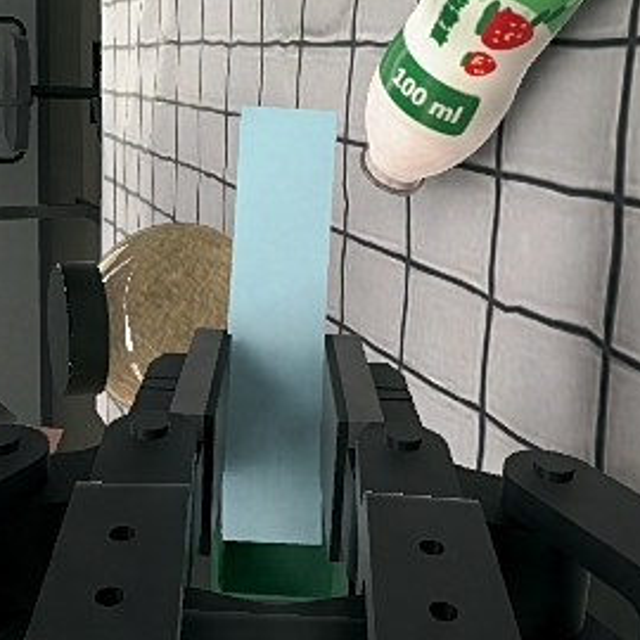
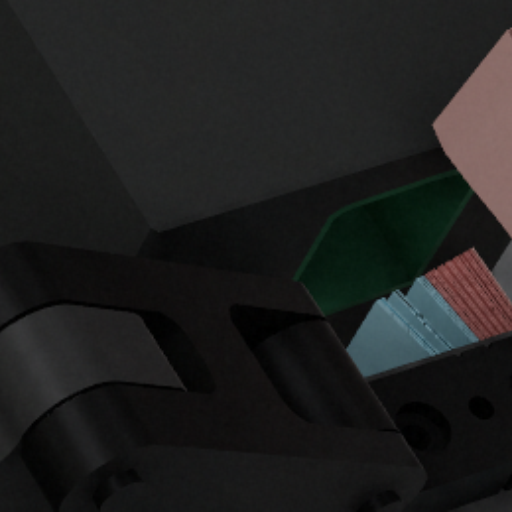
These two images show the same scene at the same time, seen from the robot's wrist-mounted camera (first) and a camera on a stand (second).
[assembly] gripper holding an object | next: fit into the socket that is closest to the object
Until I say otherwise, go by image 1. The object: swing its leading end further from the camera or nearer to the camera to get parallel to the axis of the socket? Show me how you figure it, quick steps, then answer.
If it were straight, the object would be seen about 57° from end-on
It's seen about 68° from end-on
Its tail end leans 68 - 57 = 11° further from the camera, so its leading end points nearer to the camera
Answer: Further
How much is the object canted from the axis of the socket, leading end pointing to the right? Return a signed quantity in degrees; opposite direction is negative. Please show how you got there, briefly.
Leading end at (268, 524)
50 mm back along its center line: (283, 249)
If it were straight, that would be at (285, 259)
The difference has a component of 3.0 px to the left
At about 5.7 px/mm, that's 3.0 / 5.7 = 0.5 mm
Its tail end leans asin(0.5 / 50) = 1° that way, so its leading end points to the right
Answer: 1
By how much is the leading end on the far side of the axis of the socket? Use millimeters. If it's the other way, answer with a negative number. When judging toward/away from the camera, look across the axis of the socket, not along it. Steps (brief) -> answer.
Image 1: leading end at (268, 524), socket at (282, 558)
Image 2: leading end at (395, 315), socket at (375, 249)
Let g be the gap along the axis, d the offset away from image 1's camera, and s the offset to the right in image 1
s ≈ -3.0 mm
In image 1 it looks 5.4 mm out along the axis: 0.82 g + 0.57 d + 0.01 s = 5.4
In image 2 it looks -2.1 mm across the axis (right is positive): 0.77 d - 0.64 s = -2.1
Solving: g = 10.3 mm, d = -5.2 mm
Answer: -5.2
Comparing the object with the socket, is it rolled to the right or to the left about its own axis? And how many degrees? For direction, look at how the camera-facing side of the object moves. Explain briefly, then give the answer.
Across its leading end, its midline runs from (219, 522) to (318, 527)
Matched to the socket, that would run from (219, 522) to (318, 527)
So it's rolled about 0°
Answer: 0 deg
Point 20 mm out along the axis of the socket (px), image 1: (289, 461)
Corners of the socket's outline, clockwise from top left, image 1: (221, 522), (342, 529), (352, 599), (214, 592)
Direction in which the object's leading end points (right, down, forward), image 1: [-0.05, 1.00, 0.00]
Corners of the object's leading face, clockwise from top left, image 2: (378, 297), (468, 243), (412, 332), (323, 386)
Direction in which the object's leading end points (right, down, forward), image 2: [-0.66, -0.70, 0.27]
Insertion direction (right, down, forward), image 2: [-0.52, -0.76, 0.39]
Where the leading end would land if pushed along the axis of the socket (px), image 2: (349, 244)
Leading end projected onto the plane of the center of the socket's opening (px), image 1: (265, 575)
